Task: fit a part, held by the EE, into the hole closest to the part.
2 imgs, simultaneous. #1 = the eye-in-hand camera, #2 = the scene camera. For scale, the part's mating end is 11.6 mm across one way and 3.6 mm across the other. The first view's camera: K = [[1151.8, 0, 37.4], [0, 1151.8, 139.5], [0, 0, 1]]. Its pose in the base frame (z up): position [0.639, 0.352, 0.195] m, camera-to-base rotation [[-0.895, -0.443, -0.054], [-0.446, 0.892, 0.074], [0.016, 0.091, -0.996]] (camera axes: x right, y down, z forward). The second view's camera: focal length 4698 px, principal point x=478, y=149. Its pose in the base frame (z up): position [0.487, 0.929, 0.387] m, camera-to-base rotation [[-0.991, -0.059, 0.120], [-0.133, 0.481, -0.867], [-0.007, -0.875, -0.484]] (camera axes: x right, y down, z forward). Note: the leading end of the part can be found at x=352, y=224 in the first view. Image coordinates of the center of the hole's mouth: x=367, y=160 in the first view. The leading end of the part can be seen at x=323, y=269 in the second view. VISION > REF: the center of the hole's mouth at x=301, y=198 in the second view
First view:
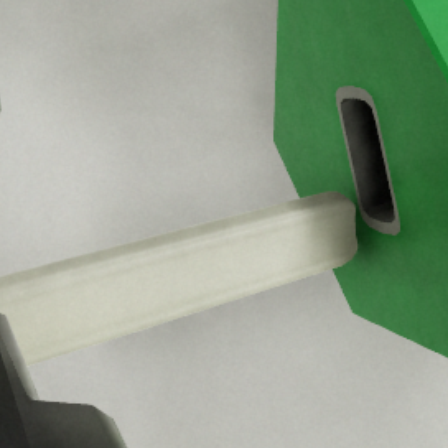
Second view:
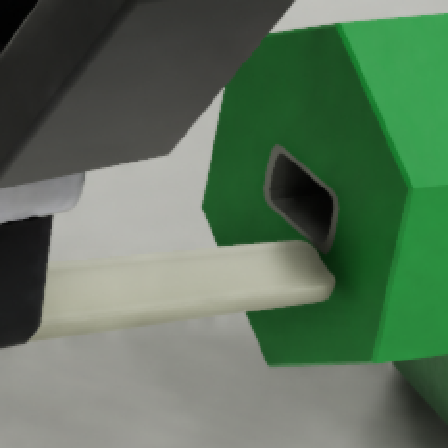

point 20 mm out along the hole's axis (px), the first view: x=222, y=205
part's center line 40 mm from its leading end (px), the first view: x=66, y=307
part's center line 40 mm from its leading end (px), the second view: x=79, y=297
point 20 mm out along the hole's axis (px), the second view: x=183, y=211
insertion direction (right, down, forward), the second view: [0.81, -0.09, 0.57]
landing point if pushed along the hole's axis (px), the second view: x=326, y=269
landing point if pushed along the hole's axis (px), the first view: x=356, y=222
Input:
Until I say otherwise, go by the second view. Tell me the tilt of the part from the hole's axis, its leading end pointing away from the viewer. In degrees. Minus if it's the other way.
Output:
-1
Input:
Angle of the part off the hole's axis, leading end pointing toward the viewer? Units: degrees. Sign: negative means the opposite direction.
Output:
1
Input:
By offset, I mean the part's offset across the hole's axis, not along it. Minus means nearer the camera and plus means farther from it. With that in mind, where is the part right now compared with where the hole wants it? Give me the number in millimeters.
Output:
-4.6 mm
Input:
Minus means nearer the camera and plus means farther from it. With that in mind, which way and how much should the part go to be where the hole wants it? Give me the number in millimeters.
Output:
+4.6 mm
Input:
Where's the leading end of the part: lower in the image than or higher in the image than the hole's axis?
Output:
lower
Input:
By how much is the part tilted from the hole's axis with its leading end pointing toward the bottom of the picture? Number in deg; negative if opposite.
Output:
0
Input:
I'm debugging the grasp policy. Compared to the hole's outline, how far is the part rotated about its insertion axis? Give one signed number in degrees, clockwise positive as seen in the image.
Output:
16°
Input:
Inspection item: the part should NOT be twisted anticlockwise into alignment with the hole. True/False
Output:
False
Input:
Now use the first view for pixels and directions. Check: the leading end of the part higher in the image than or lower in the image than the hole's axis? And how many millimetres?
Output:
lower, 7.2 mm
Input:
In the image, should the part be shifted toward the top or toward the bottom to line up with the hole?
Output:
Toward the top
